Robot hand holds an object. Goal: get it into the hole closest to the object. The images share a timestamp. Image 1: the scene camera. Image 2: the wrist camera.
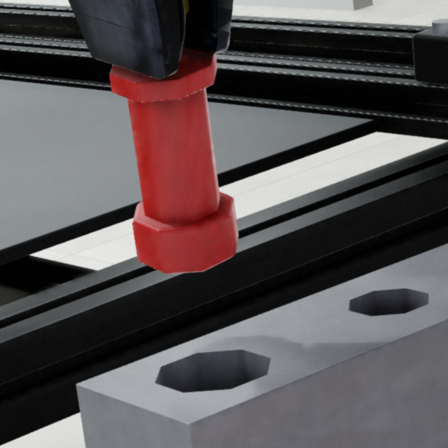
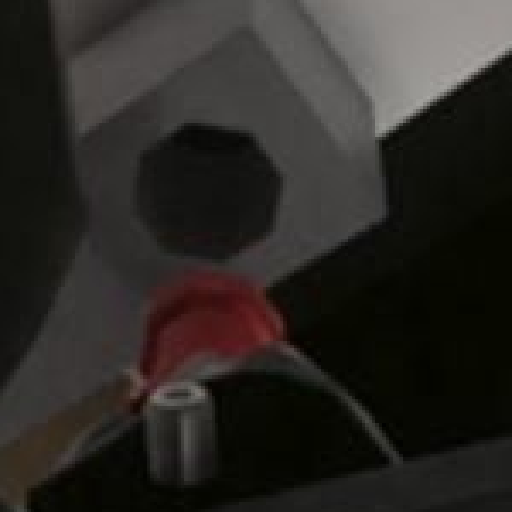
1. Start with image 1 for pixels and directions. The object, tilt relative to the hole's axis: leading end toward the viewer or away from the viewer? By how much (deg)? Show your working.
If it were straight, the object would be seen about 74° from end-on
It's seen about 63° from end-on
Its tail end leans 74 - 63 = 11° toward the viewer, so its leading end points away from the viewer
Answer: 11° away

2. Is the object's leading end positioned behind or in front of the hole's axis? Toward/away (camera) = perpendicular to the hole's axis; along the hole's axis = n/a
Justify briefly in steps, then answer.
Image 1: leading end at (189, 252), hole at (213, 370)
Image 2: leading end at (211, 334), hole at (206, 193)
Let g be the gap along the axis, d the offset away from image 1's camera, and s the offset to the right in image 1
s ≈ -1.6 mm
In image 1 it looks 23.3 mm out along the axis: 0.94 g + 0.34 d = 23.3
In image 2 it looks 19.6 mm out along the axis: 0.42 g + 0.9 d + 0.06 s = 19.6
Solving: g = 20.3 mm, d = 12.4 mm
Answer: Behind
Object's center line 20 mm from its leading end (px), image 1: (175, 159)
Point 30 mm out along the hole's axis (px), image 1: (193, 220)
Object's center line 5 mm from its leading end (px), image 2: (210, 346)
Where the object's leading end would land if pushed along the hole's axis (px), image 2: (216, 267)
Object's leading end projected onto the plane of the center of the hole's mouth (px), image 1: (202, 350)

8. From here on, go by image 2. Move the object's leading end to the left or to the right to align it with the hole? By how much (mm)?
2.3 mm left
